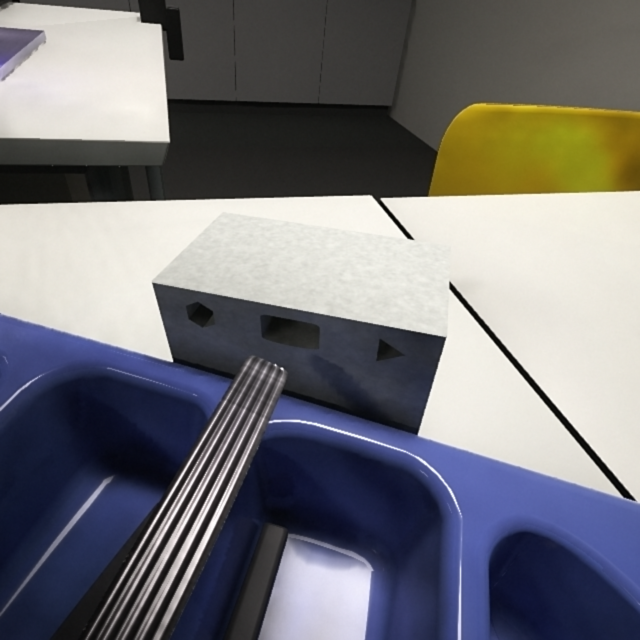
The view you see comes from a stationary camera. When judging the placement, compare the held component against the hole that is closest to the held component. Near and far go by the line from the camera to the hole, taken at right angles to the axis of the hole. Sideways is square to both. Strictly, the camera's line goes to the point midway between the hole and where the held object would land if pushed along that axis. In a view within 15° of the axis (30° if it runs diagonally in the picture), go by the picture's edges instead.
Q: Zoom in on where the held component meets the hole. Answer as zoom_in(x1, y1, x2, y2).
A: zoom_in(170, 260, 440, 530)
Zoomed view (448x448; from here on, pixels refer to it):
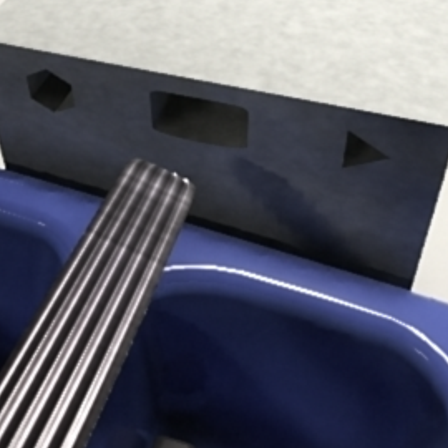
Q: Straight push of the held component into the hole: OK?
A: Not yet. Roll the held component 19° counterclockwise, as seen from its tail end. Then slide it straight in.
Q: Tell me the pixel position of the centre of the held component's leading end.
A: (162, 177)
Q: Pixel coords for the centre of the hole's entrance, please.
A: (198, 120)
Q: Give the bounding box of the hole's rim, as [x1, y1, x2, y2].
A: [149, 90, 248, 148]
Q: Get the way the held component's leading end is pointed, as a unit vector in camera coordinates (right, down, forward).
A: [0.28, -0.61, 0.74]
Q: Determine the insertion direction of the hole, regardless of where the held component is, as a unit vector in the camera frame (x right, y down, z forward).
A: [0.25, -0.61, 0.75]
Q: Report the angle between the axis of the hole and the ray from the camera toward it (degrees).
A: 44°
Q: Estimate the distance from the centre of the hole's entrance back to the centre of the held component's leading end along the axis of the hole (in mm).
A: 16.8 mm
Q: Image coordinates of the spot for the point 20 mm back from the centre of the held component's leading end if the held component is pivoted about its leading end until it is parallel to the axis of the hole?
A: (111, 279)
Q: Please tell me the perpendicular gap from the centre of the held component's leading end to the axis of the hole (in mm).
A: 2.0 mm
